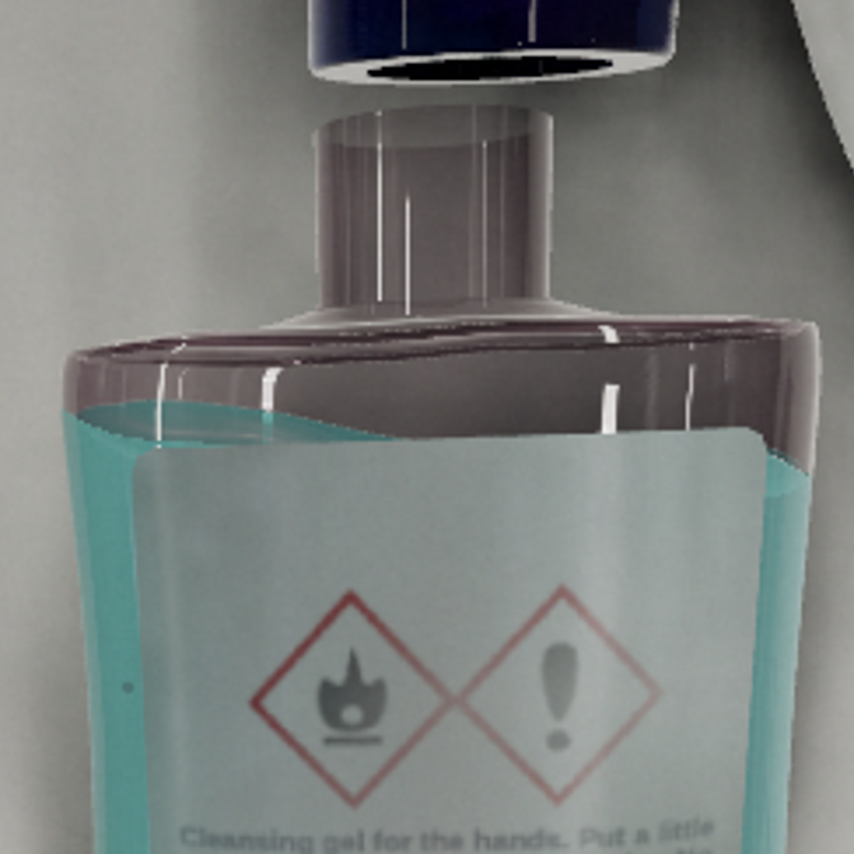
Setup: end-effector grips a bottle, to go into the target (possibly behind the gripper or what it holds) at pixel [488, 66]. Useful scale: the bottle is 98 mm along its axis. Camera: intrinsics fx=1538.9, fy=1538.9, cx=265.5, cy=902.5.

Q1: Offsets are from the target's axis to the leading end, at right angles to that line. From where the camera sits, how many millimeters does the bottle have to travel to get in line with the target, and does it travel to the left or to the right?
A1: 3.5 mm, to the right
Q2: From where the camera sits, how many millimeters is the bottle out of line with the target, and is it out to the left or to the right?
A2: 3.5 mm, to the left
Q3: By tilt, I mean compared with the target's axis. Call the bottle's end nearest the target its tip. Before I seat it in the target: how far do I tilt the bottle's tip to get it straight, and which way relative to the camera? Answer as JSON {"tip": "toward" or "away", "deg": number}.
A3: {"tip": "toward", "deg": 5.4}
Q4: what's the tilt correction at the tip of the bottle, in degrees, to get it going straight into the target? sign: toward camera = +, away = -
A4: +5.4°
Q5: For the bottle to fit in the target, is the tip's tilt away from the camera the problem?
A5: Yes
